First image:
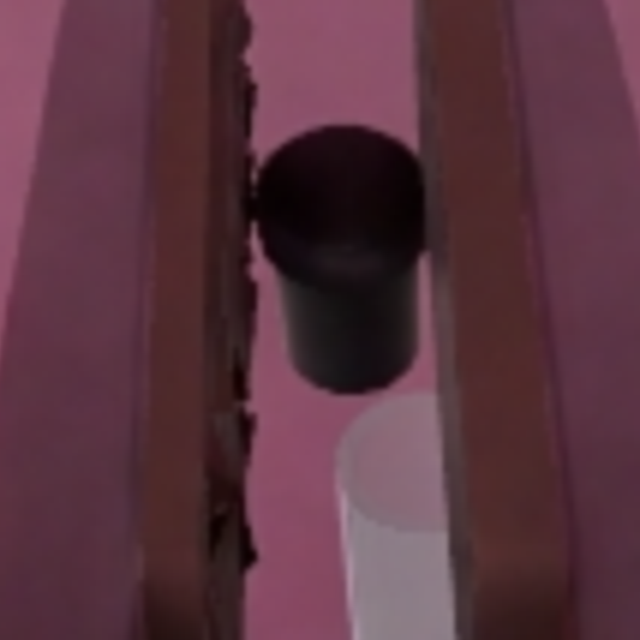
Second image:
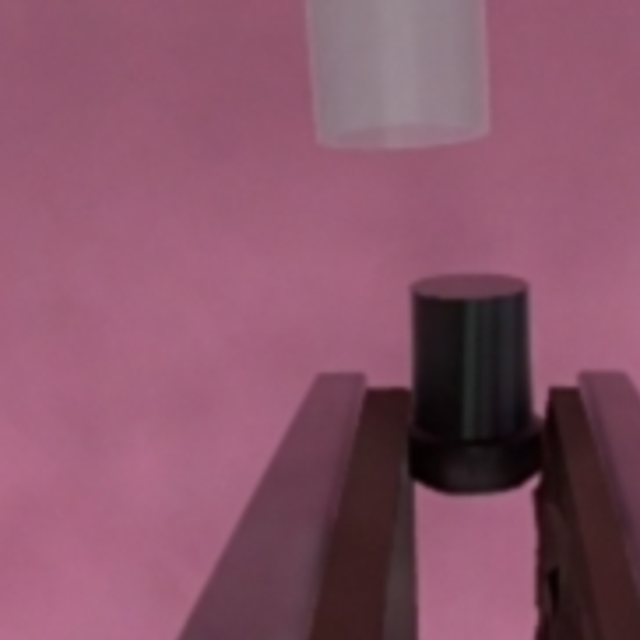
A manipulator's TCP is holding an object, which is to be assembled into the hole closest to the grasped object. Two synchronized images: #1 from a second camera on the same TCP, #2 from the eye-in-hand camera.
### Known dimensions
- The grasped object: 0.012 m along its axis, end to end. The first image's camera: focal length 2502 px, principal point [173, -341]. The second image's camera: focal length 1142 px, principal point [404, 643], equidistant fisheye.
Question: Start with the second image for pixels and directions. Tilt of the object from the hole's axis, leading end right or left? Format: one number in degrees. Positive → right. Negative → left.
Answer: 1
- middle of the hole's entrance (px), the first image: [426, 461]
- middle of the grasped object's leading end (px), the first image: [352, 339]
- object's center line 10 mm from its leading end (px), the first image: [342, 204]
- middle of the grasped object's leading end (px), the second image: [469, 285]
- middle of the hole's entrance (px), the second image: [402, 134]
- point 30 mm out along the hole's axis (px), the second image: [430, 595]
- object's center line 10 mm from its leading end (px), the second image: [473, 445]
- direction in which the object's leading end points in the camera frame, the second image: [-0.05, -0.87, -0.50]
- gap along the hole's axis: 9.1 mm
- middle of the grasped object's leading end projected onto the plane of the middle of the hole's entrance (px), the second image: [462, 131]
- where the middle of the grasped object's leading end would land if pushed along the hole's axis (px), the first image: [363, 461]
